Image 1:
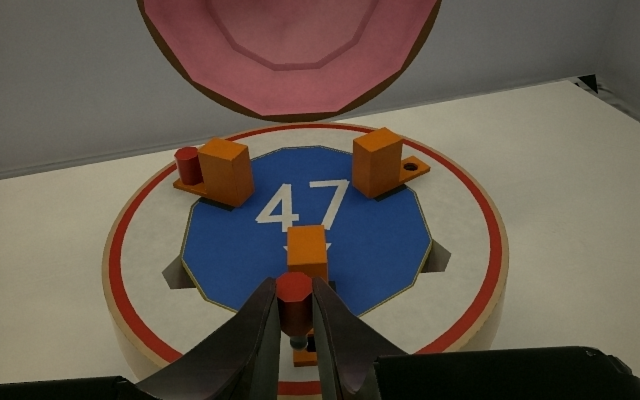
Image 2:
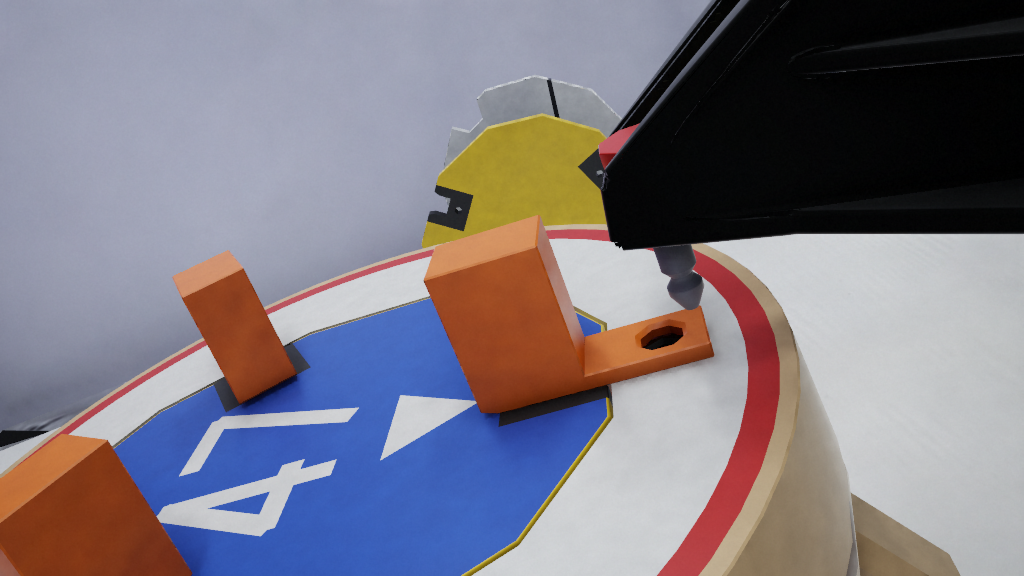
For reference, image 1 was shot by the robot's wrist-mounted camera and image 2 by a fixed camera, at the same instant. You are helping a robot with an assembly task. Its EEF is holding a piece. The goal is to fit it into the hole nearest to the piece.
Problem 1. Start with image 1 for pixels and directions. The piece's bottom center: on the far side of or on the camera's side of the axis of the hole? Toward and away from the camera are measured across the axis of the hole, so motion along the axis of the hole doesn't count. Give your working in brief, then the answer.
Image 1: bottom at x=299, y=349, hole at x=312, y=341
Image 2: bottom at x=692, y=307, hole at x=660, y=334
Let g be the gap along the axis, d the offset away from image 1's camera, and s the offset to the right in image 1
s ≈ -4.6 mm
In image 1 it looks -2.2 mm out along the axis: 0.57 g + 0.82 d + 0.02 s = -2.2
In image 2 it looks 2.8 mm out along the axis: 0.88 g + 0.01 d + 0.48 s = 2.8
Solving: g = 5.8 mm, d = -6.6 mm
Final answer: Camera's side

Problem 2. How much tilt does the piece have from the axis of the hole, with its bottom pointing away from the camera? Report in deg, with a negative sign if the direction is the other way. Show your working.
Bottom at x=299, y=349
30 mm back along its center line: x=293, y=289
If it were straight, that would be at x=293, y=291
The difference has a component of 1.8 px away from the camera
At about 2.56 px/mm, that's 1.8 / 2.56 = 0.7 mm
Its upper end leans asin(0.7 / 30) = 1° that way, so its bottom points towards the camera
Final answer: -1

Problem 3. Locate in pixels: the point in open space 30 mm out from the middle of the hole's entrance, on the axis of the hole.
x=308, y=286

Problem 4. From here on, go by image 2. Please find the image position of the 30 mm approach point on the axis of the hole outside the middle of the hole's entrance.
x=610, y=180

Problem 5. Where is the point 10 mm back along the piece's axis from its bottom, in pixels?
x=675, y=255

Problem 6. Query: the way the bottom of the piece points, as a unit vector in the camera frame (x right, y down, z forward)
[0.36, 0.85, 0.39]

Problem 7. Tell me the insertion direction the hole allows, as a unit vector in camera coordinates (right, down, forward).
[0.34, 0.86, 0.38]

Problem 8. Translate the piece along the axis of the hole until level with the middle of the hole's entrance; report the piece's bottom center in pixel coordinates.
x=701, y=336

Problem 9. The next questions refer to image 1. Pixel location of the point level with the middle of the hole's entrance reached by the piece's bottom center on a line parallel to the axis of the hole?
x=300, y=359
